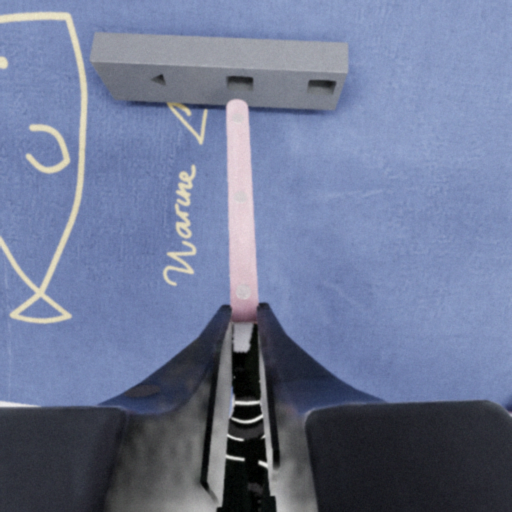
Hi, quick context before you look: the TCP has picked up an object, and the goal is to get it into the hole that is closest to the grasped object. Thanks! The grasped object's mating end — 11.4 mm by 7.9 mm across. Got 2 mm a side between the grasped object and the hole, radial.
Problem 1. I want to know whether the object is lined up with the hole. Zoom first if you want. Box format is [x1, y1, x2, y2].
[130, 0, 310, 180]
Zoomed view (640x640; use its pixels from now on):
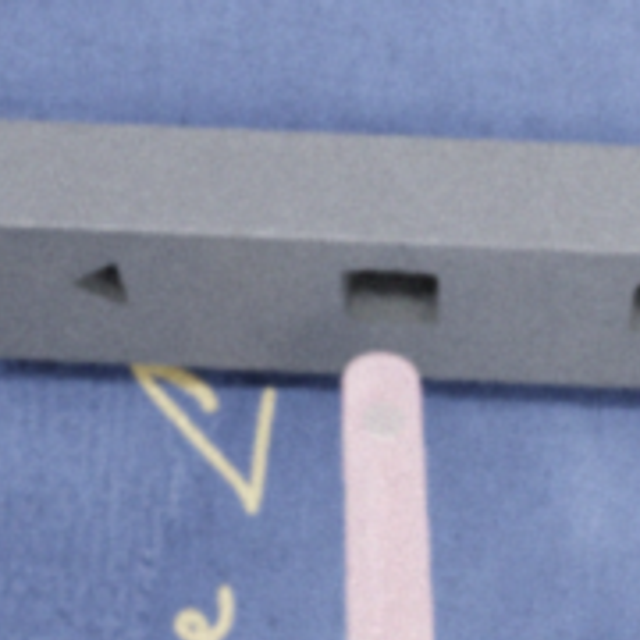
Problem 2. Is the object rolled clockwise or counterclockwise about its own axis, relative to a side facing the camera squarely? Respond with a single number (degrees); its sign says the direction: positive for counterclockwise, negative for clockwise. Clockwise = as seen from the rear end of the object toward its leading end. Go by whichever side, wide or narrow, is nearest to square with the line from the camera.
-3
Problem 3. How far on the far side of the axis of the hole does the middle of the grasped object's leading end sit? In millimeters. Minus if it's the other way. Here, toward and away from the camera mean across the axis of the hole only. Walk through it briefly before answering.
Leading end at [380, 370], hole at [390, 298]
Gap along the axis ≈ 19.4 mm
Pushed straight in, it lands at [389, 259]
Its miss has a component of 38.4 px towards the camera
Scale that way ≈ 4.58 px/mm
Offset = 38.4 / 4.58 = 8.4 mm
=> -8.4
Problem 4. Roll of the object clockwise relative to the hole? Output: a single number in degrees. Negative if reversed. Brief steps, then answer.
Across its leading end, its midline runs from [353, 369] to [407, 370]
Matched to the hole, that would run from [353, 371] to [407, 368]
So it's rolled about 6° clockwise
=> 6
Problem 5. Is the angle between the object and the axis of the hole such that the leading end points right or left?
left
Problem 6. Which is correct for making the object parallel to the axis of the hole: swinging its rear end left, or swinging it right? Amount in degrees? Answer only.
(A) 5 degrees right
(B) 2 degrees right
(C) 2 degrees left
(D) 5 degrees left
D
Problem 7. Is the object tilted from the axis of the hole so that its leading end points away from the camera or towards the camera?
away
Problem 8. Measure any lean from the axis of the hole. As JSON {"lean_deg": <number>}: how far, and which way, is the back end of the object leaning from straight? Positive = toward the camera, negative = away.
{"lean_deg": 8}
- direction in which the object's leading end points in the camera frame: [-0.05, -0.94, 0.34]
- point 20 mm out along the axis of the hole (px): [381, 408]
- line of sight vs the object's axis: 45 degrees
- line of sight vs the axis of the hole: 51 degrees
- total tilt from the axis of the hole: 10 degrees
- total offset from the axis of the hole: 8.4 mm
